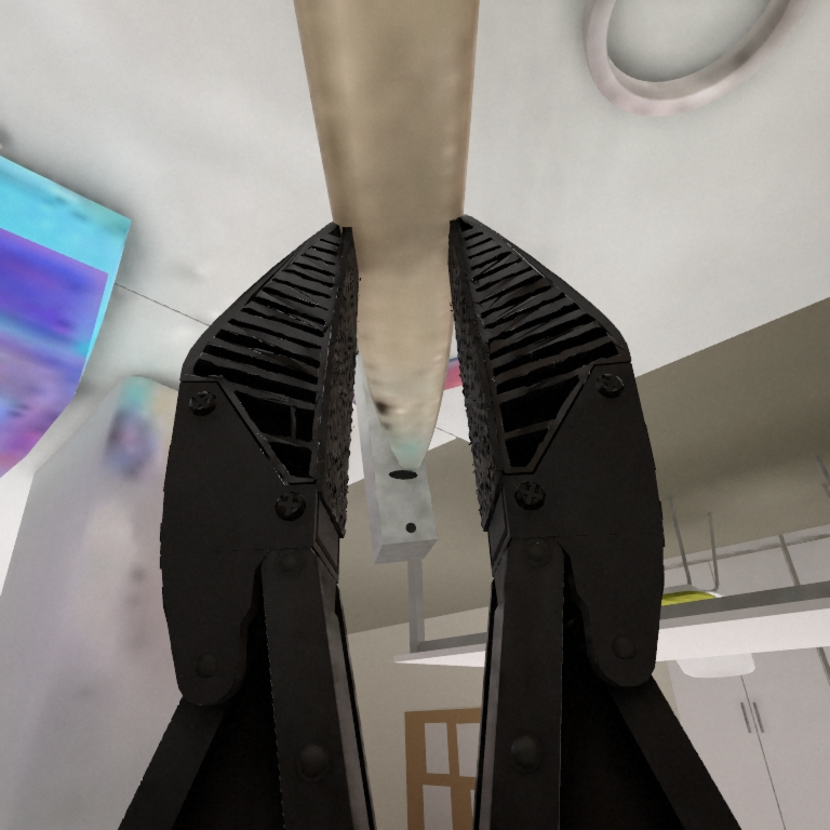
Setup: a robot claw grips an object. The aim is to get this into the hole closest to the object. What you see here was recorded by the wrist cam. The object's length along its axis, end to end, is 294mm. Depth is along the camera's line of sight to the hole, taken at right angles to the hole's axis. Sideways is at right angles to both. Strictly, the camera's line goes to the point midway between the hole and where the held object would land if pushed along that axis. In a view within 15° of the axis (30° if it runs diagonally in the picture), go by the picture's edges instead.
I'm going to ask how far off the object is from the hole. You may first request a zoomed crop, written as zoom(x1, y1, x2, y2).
zoom(360, 410, 470, 520)
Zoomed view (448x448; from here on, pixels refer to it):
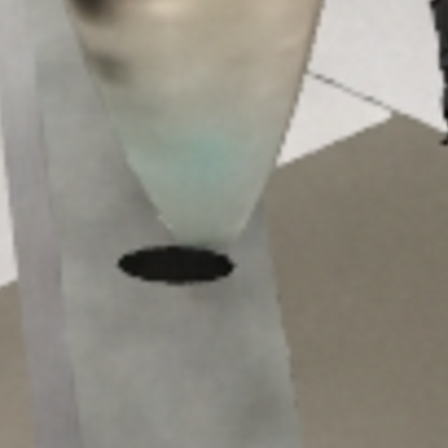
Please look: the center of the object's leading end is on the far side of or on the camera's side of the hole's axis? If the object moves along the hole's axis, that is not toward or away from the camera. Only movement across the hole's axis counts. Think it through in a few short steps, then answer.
Leading end at [208, 242], hole at [176, 265]
Gap along the axis ≈ 2.4 mm
Pushed straight in, it lands at [205, 251]
Its miss has a component of 23.9 px away from the camera
Scale that way ≈ 8.33 px/mm
Offset = 23.9 / 8.33 = 2.9 mm
=> Far side
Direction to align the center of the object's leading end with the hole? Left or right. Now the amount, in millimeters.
2.3 mm left
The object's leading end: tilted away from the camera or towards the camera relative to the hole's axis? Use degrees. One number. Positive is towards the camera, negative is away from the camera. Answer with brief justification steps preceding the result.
Leading end at [208, 242]
30 mm back along its center line: [203, 122]
If it were straight, that would be at [258, 123]
The difference has a component of 17.2 px towards the camera
At about 9.05 px/mm, that's 17.2 / 9.05 = 1.9 mm
Its back end leans asin(1.9 / 30) = 4° that way, so its leading end points away from the camera
=> -4
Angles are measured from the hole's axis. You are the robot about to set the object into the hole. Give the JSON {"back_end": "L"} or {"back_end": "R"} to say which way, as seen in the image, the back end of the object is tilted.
{"back_end": "L"}
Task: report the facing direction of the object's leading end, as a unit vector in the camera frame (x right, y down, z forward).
[0.01, 0.48, 0.88]
